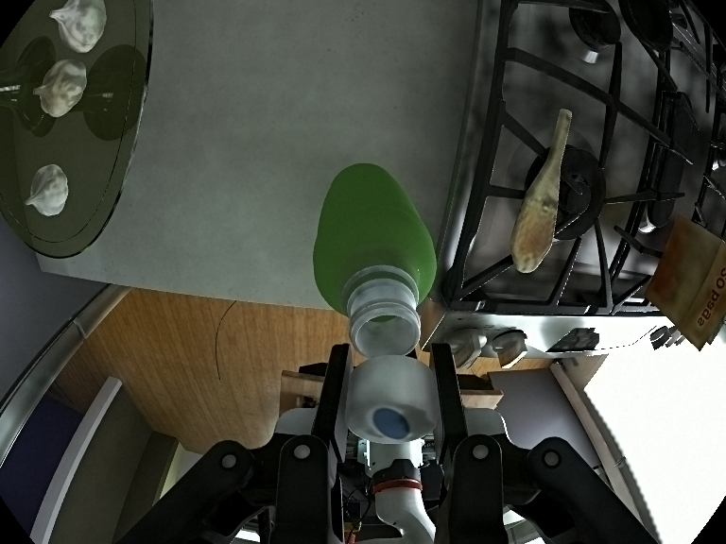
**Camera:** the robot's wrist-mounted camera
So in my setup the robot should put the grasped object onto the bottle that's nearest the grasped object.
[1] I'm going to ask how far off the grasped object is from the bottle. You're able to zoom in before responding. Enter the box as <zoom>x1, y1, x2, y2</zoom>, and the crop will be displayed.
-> <zoom>320, 280, 480, 440</zoom>
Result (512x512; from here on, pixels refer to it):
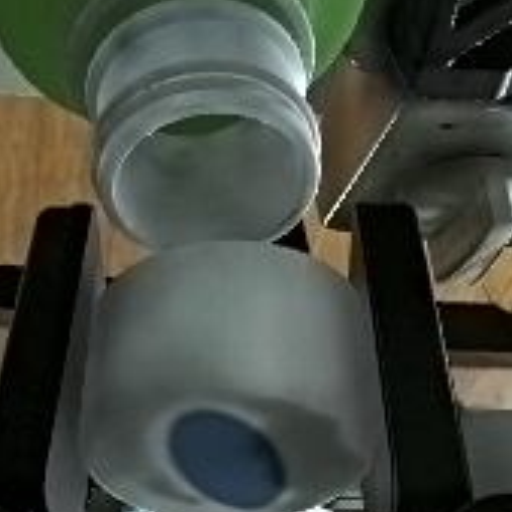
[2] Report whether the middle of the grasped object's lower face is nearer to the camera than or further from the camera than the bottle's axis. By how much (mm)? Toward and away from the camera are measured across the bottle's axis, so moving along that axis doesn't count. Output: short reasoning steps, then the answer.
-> Leading end at [228, 332], bottle at [210, 189]
Gap along the axis ≈ 14.8 mm
Pushed straight on, it lands at [216, 238]
Its miss has a component of 48.8 px further from the camera
Scale that way ≈ 5.97 px/mm
Offset = 48.8 / 5.97 = 8.2 mm
=> further, 8.2 mm
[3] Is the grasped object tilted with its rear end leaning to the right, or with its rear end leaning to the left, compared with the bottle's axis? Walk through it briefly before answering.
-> Leading end at [228, 332]
10 mm back along its center line: [228, 406]
If it were straight, that would be at [238, 406]
The difference has a component of 9.6 px to the left
At about 9.87 px/mm, that's 9.6 / 9.87 = 1.0 mm
Its rear end leans asin(1.0 / 10) = 6° that way, so its leading end points to the right
=> left
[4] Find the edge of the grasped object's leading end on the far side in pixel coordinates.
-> [238, 407]
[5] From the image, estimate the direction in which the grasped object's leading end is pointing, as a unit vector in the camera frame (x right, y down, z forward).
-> [0.07, -0.50, 0.87]
